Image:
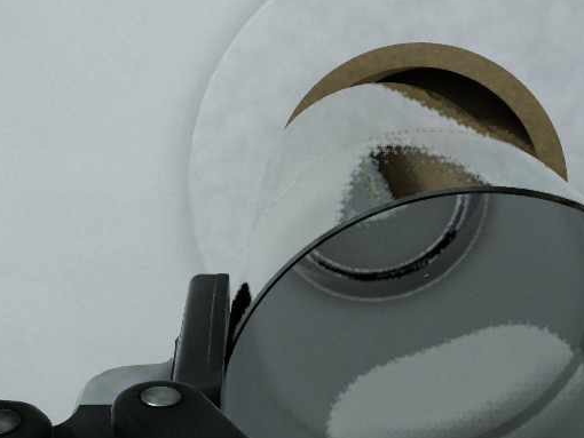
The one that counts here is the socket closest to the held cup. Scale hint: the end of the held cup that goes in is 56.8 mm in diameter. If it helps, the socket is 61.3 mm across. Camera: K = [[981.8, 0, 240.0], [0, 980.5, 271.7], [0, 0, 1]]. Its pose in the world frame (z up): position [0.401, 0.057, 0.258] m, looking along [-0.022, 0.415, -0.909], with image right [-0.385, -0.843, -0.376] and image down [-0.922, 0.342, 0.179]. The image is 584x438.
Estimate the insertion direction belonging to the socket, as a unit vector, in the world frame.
[0.00, 0.00, -1.00]
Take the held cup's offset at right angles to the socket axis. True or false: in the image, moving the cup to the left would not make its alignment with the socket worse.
False
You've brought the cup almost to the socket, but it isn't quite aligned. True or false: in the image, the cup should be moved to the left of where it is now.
False
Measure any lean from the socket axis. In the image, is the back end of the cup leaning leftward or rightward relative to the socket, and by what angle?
Rightward, 21.4°
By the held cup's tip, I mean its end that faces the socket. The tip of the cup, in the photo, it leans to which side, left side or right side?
left
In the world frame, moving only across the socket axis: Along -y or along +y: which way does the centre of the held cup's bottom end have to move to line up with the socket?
-y
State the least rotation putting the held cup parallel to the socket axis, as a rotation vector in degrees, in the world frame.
[-15, 20, 0]
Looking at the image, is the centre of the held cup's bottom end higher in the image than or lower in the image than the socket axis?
Higher
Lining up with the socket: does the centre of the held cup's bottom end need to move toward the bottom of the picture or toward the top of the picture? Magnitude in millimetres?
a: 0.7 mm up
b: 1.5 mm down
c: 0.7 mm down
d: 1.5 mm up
b
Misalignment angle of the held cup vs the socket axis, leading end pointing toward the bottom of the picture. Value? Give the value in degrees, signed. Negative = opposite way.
-11.8
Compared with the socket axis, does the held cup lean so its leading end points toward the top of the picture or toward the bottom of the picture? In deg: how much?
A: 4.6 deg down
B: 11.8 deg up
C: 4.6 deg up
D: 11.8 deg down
B
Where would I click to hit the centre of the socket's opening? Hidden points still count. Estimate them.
(410, 193)
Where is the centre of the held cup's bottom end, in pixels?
(373, 191)
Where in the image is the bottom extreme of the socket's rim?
(406, 316)
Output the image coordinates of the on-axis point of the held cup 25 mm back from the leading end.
(388, 228)
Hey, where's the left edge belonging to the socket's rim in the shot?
(291, 188)
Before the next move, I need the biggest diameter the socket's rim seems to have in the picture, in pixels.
251
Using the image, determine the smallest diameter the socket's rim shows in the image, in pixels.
247
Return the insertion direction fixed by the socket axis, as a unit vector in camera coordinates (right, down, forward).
[0.38, -0.18, 0.91]
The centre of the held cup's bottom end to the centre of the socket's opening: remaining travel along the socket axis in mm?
Hard to tell when looking along the axis: probably 0 to 25 mm. A side view would help.
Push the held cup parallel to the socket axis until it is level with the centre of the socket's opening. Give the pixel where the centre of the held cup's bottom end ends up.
(386, 186)
